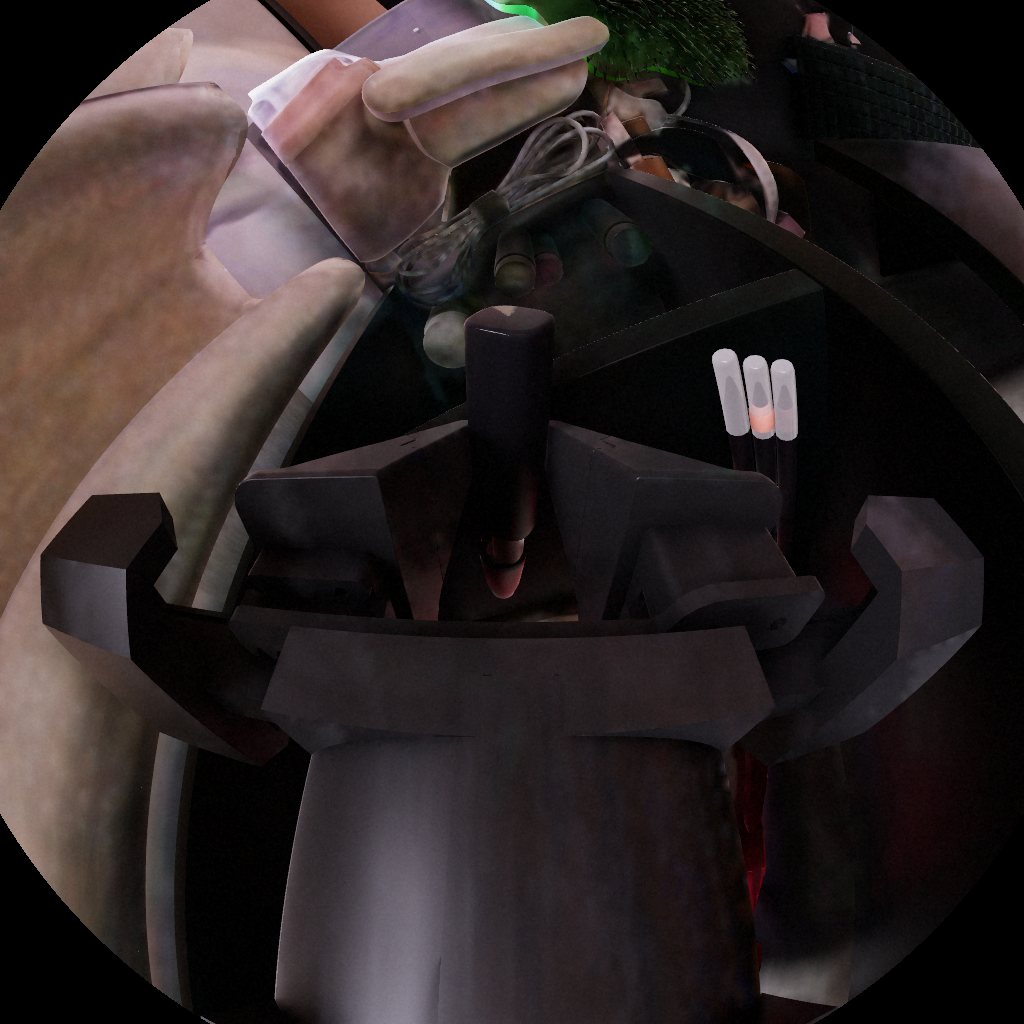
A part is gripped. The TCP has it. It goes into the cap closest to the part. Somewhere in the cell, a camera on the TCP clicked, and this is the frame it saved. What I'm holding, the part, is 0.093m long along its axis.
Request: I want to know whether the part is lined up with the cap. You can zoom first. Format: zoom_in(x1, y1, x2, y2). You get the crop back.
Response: zoom_in(430, 470, 560, 600)
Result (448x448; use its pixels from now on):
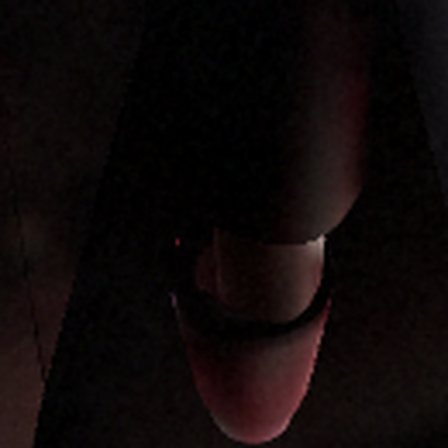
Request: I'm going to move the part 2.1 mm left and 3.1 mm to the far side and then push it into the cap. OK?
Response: No. Swing the part's tail end 5° to the near side, pivoting on its leading end. Then make that move, and slide it straight in.
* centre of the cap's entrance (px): (251, 269)
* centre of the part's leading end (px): (269, 286)
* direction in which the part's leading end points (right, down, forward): [-0.01, 0.68, 0.73]
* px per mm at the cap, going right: 8.7
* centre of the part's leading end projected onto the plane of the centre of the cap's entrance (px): (269, 292)
